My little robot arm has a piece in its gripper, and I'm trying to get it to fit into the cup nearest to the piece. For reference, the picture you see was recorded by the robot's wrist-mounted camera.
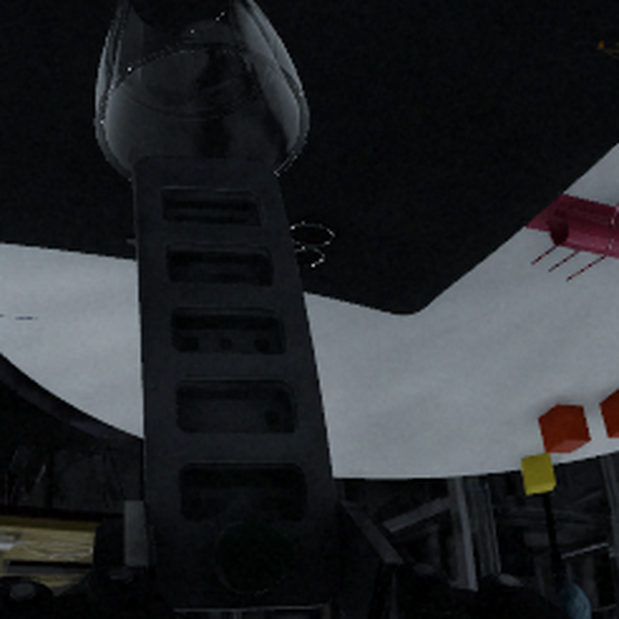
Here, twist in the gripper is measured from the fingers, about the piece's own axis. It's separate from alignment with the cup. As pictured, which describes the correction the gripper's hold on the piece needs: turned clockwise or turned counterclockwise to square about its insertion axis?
It needs to be turned counterclockwise.

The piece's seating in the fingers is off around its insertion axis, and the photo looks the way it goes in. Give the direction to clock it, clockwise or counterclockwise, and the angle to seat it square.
counterclockwise, 3°

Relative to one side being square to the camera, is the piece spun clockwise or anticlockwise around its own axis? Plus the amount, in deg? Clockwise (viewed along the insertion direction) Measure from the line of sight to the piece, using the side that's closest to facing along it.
Clockwise, 14°

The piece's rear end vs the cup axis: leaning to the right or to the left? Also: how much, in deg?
0°

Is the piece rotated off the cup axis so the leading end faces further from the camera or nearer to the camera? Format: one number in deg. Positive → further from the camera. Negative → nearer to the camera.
1

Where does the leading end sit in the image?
(203, 161)

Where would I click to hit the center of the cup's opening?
(202, 129)

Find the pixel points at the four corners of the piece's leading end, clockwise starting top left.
(141, 153), (265, 161), (262, 170), (140, 163)

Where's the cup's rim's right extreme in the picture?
(300, 120)

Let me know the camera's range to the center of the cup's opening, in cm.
24.4 cm

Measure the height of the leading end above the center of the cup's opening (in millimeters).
17.1 mm

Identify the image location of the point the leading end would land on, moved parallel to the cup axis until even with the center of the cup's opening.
(198, 130)

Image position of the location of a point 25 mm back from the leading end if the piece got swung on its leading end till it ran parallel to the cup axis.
(211, 212)

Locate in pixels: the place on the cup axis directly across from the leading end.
(207, 160)
